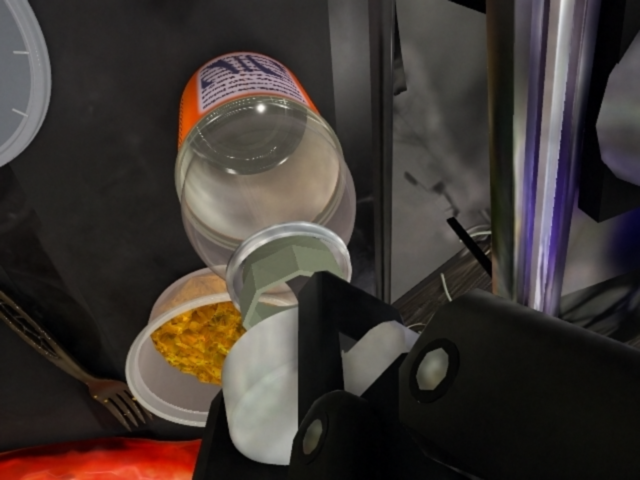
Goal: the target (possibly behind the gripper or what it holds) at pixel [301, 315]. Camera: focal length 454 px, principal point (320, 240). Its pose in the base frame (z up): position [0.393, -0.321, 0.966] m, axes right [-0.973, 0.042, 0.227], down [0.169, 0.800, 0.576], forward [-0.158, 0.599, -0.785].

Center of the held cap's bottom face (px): (300, 362)
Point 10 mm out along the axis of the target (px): (309, 345)
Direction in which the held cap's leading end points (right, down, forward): [-0.30, -0.56, 0.77]
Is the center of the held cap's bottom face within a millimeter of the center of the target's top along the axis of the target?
No
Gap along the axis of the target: 15.5 mm
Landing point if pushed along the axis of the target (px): (288, 313)
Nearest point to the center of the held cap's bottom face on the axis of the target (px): (314, 364)
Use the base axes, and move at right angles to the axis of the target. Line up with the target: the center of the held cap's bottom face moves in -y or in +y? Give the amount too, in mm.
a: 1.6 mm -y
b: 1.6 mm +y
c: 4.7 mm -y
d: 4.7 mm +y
b
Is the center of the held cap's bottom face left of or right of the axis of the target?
Left
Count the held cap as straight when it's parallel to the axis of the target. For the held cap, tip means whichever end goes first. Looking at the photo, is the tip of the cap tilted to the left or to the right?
To the left.
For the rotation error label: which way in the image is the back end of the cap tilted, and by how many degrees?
Right, 4°
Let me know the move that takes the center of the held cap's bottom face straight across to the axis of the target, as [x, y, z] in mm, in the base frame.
[-3.1, 1.6, 0.0]
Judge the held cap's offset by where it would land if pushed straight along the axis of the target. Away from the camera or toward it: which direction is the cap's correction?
Away from the camera.
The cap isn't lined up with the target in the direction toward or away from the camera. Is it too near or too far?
Too near
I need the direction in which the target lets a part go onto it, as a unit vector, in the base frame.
[0.00, 0.00, -1.00]
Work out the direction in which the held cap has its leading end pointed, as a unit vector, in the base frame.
[0.08, 0.00, -1.00]
